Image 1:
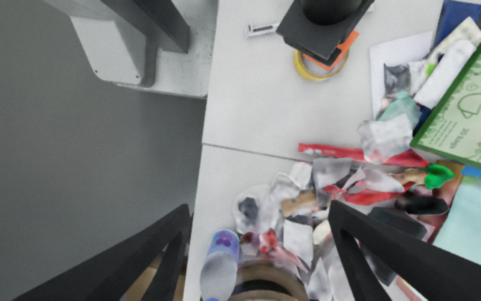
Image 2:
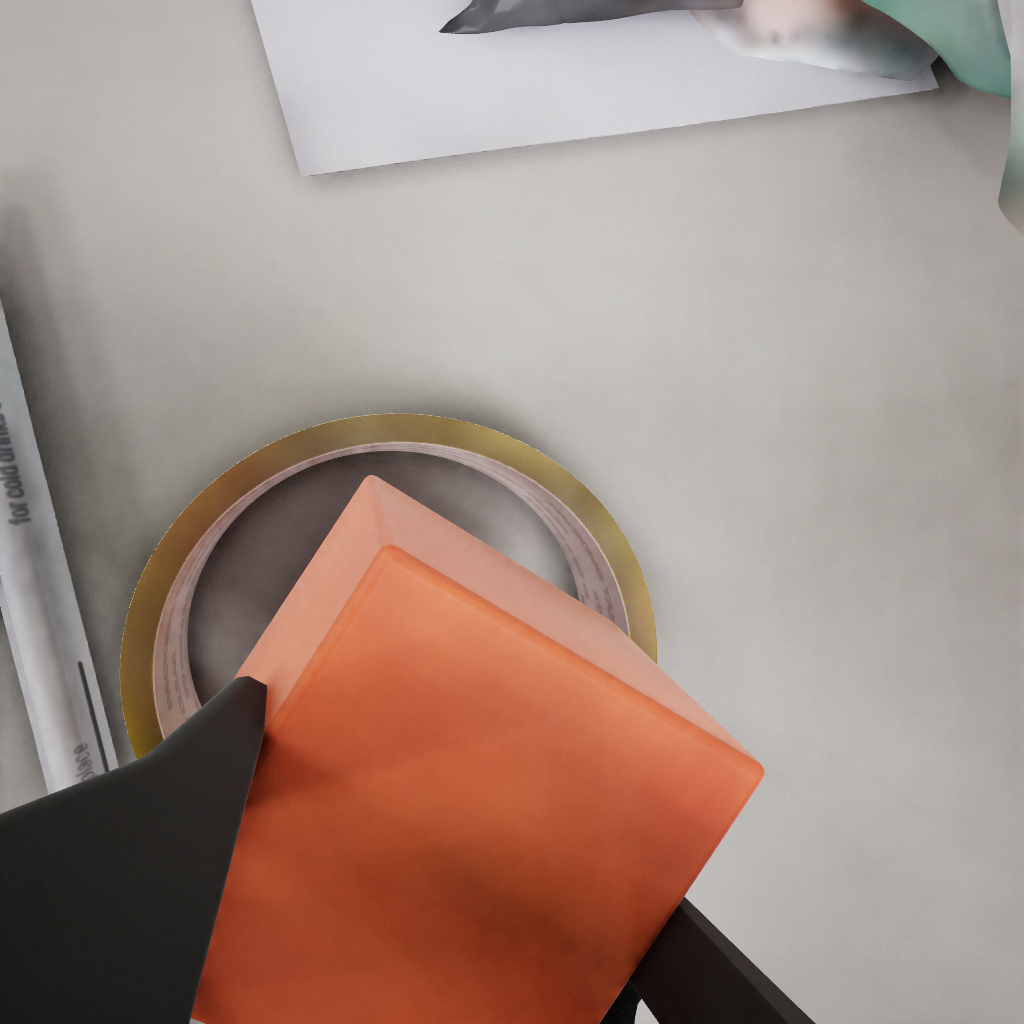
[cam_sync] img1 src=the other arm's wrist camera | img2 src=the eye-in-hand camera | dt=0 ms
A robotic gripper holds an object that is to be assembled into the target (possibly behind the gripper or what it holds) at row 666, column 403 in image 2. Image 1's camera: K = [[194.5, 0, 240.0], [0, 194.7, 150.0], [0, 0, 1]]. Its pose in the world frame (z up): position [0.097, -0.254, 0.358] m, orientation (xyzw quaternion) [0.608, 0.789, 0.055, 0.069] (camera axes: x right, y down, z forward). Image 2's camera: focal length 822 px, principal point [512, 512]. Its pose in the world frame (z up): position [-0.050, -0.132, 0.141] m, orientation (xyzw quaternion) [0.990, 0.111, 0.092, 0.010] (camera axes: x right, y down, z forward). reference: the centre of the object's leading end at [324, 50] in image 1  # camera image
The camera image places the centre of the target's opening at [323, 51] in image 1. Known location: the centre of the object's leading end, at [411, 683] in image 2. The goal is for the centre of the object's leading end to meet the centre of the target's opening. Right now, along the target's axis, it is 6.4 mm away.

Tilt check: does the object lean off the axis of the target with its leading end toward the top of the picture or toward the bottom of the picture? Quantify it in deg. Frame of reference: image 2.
Up, 8.1 deg
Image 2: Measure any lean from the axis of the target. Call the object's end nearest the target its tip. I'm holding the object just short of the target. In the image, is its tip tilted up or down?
Up
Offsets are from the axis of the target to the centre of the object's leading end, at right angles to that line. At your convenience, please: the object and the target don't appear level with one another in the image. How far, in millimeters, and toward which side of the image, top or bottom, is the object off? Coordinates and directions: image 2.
Toward the bottom, 1.3 mm
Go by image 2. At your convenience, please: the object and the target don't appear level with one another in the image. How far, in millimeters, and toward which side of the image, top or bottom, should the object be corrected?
Toward the top, 1.3 mm
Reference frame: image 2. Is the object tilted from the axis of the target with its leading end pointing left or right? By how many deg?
Left, 1.0 deg
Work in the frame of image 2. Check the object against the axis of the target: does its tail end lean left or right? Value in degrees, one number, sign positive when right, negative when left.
1.0
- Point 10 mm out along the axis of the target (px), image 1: [326, 49]
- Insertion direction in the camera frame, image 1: [0.04, -0.17, 0.98]
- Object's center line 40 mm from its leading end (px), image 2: [440, 822]
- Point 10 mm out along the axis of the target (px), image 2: [407, 681]
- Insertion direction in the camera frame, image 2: [-0.18, -0.04, 0.98]
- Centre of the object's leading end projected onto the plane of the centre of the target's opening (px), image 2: [409, 673]
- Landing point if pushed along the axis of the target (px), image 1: [322, 51]
